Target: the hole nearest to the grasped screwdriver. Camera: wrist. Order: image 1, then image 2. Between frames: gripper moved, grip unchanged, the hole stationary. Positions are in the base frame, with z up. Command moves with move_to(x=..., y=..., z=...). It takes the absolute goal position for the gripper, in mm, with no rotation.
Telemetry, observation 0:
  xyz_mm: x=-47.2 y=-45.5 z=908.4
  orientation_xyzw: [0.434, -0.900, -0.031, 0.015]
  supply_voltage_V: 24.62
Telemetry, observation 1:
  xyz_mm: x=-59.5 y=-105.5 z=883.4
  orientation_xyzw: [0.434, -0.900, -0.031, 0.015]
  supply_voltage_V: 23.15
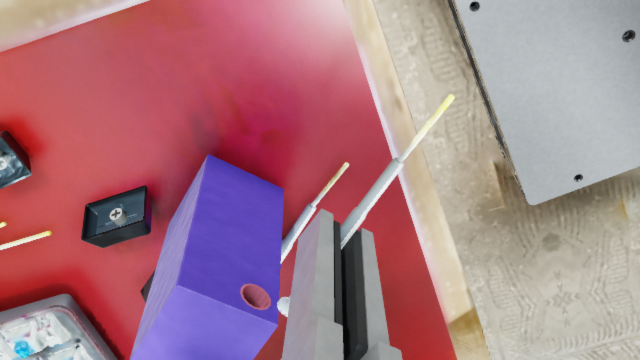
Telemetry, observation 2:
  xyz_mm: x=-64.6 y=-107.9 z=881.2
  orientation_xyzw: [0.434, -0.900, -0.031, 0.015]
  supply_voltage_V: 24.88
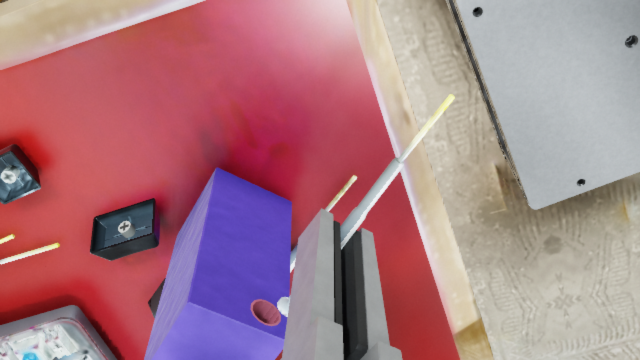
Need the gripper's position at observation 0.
x=-47.2 y=-45.5 z=908.4
